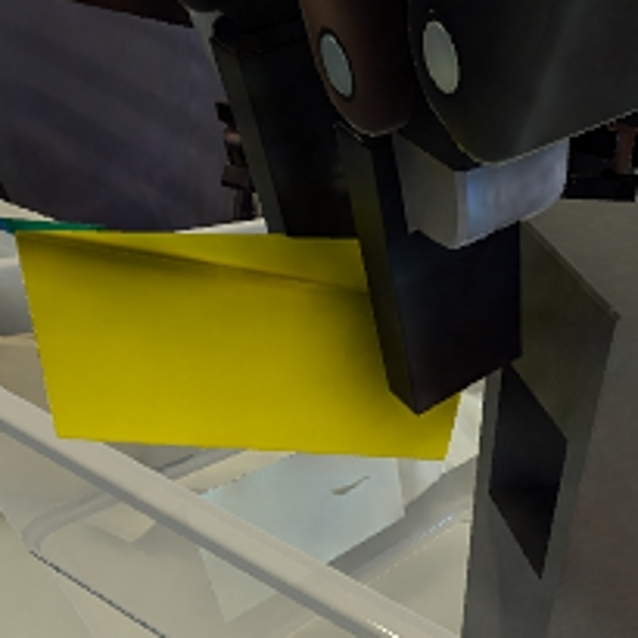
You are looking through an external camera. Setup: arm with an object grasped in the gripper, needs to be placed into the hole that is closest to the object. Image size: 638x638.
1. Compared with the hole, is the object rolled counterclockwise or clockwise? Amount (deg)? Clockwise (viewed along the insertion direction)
clockwise, 3 degrees
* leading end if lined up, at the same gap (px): (458, 479)
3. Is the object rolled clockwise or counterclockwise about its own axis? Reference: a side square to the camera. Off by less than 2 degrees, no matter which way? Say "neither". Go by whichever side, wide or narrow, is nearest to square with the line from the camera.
clockwise
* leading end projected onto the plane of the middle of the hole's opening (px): (513, 349)
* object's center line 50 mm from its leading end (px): (110, 308)
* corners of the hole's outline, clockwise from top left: (503, 353), (568, 441), (540, 582), (488, 493)
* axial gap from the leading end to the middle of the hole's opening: 13.3 mm
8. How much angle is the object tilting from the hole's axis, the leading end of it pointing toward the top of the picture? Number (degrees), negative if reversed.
-9
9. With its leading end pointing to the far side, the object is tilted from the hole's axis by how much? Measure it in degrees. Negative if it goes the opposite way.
2
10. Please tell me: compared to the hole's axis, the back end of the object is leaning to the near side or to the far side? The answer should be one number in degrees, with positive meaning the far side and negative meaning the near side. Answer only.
-2
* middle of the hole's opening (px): (522, 471)
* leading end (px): (444, 352)
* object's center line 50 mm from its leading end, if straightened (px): (121, 367)
